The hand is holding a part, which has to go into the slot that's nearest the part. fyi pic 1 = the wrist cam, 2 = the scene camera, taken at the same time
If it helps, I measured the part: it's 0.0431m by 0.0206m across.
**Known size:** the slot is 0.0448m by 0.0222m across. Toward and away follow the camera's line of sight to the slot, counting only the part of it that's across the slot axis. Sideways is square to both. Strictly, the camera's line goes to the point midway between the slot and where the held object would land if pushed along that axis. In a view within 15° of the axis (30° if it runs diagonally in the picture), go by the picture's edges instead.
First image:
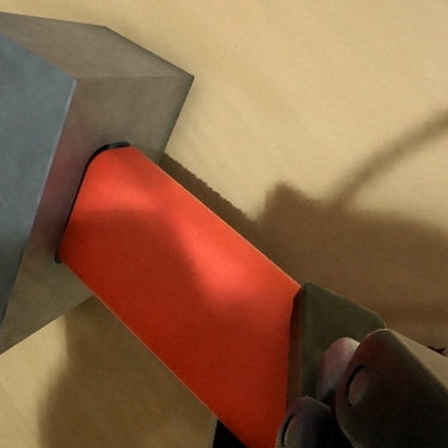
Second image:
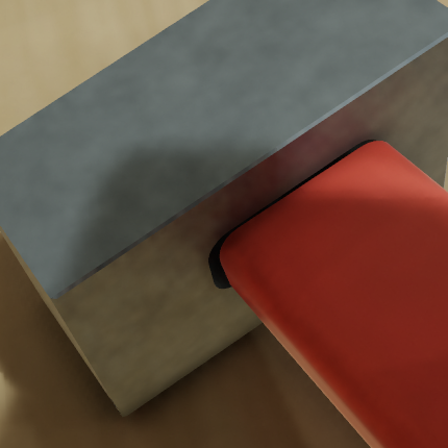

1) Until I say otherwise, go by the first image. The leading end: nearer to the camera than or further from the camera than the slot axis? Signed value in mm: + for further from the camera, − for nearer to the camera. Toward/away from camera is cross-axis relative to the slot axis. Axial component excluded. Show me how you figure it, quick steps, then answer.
The first image: leading end at (96, 204), slot at (92, 203)
The second image: leading end at (308, 216), slot at (296, 216)
Let g be the gap along the axis, d the offset away from the first image's camera, and s the offset downward in the first image
s ≈ -0.5 mm
In the first image it looks 1.2 mm out along the axis: 0.9 g + 0.43 d = 1.2
In the second image it looks 1.8 mm across the axis (right is positive): -0.79 d - 0.61 s = 1.8
Solving: g = 2.2 mm, d = -1.9 mm
Answer: -1.9

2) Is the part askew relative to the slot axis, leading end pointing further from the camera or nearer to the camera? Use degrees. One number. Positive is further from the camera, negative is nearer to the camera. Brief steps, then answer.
If it were straight, the part would be seen about 65° from end-on
It's seen about 60° from end-on
Its back end leans 65 - 60 = 5° nearer to the camera, so its leading end points further from the camera
Answer: 5

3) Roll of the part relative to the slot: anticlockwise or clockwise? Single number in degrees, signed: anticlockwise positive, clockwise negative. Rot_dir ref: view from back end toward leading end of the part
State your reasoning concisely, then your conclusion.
Across its leading end, its midline runs from (77, 255) to (118, 147)
Matched to the slot, that would run from (75, 255) to (121, 146)
So it's rolled about 3° anticlockwise
Answer: 3

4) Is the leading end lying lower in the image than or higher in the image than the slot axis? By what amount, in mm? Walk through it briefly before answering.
Leading end at (96, 204), slot at (92, 203)
Gap along the axis ≈ 2.2 mm
Pushed straight in, it lands at (91, 201)
Its miss has a component of 1.7 px toward the top of the picture
Scale that way ≈ 3.17 px/mm
Offset = 1.7 / 3.17 = 0.5 mm
Answer: 0.5 mm higher

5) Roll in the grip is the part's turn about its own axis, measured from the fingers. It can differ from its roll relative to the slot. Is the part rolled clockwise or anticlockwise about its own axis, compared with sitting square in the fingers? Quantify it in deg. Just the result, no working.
1 degree anticlockwise

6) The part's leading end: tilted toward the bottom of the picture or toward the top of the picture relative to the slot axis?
Up

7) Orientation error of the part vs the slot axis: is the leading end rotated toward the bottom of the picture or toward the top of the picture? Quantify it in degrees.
7 degrees up

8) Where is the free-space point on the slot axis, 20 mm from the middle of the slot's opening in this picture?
(141, 237)

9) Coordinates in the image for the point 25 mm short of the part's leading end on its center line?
(150, 254)

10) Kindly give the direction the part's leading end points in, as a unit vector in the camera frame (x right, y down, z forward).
[-0.72, -0.58, 0.38]

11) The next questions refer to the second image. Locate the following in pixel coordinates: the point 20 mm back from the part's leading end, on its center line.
(368, 275)

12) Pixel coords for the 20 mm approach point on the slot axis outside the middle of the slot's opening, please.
(359, 280)

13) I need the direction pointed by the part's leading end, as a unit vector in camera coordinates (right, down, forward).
[-0.40, -0.58, 0.71]

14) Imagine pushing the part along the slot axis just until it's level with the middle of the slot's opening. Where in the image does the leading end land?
(301, 209)
